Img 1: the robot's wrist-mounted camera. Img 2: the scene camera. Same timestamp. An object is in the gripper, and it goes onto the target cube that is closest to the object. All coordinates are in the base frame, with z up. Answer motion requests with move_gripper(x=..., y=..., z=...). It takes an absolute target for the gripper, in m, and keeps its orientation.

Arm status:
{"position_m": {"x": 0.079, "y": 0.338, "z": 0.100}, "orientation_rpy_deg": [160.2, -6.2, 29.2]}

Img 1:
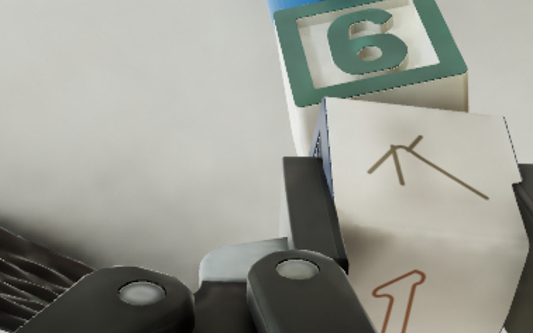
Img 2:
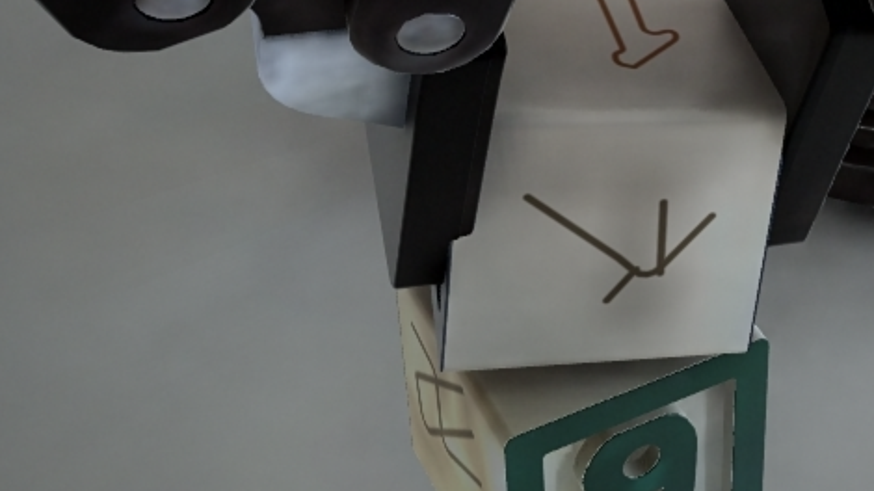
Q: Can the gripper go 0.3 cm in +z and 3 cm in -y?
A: move_gripper(x=0.079, y=0.308, z=0.103)
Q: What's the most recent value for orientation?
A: [160.2, -6.2, 29.2]
